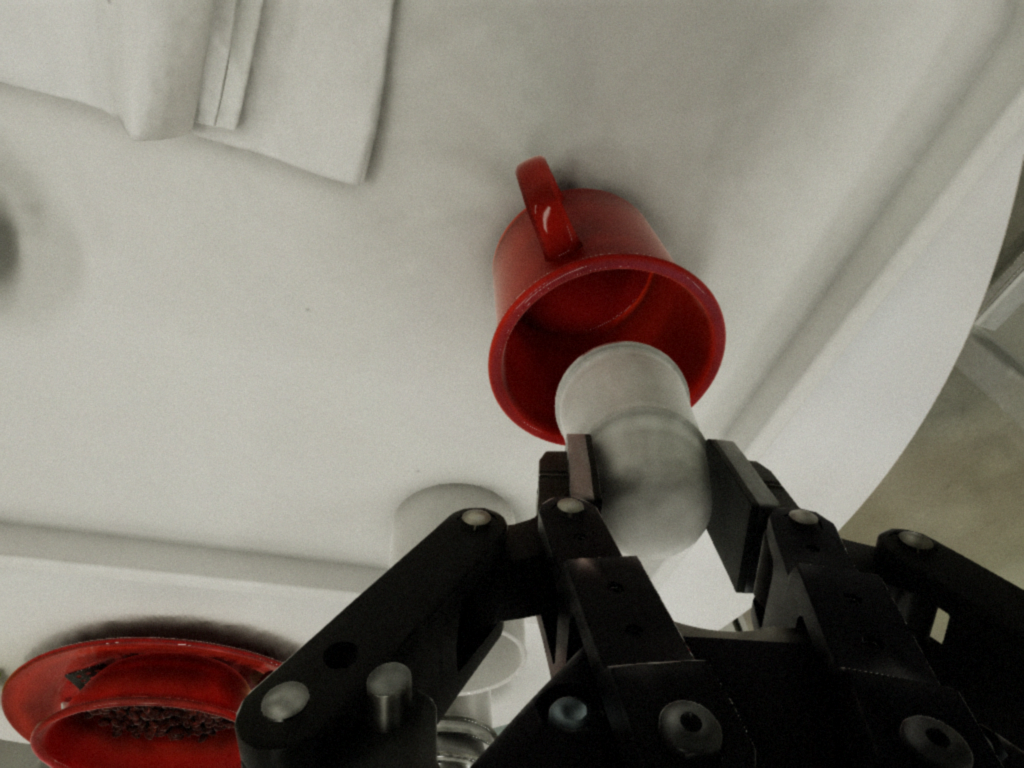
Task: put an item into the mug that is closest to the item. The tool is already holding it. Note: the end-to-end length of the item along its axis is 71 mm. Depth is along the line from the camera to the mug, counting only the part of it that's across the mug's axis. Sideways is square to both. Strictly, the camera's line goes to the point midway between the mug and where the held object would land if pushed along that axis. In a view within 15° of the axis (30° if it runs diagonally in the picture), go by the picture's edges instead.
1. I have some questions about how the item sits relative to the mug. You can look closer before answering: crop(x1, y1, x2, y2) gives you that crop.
crop(280, 100, 840, 660)
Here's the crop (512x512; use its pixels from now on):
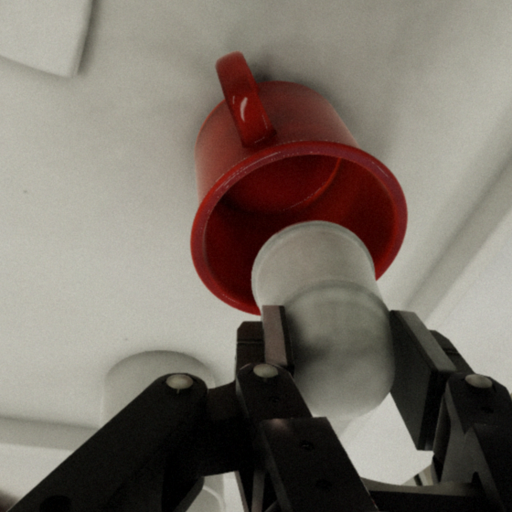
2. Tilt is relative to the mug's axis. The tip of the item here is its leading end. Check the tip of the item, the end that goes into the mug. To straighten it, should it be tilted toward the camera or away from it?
Toward the camera
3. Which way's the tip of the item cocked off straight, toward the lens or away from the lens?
Away
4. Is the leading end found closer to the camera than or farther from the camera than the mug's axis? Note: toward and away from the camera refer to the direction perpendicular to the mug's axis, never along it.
Closer
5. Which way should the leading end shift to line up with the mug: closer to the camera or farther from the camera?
Farther
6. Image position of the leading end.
x=312, y=278
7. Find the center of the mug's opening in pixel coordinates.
x=300, y=242
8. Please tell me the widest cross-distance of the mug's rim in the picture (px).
199 px
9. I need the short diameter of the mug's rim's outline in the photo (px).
153 px
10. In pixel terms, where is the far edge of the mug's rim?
x=322, y=307
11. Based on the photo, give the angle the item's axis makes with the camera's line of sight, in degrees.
23 degrees
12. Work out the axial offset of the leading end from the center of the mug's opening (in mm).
28.7 mm
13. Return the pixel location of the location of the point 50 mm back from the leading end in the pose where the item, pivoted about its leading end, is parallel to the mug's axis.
x=347, y=383
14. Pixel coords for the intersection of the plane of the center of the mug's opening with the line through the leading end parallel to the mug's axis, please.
x=297, y=233
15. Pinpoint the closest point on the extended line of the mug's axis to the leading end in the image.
x=315, y=287
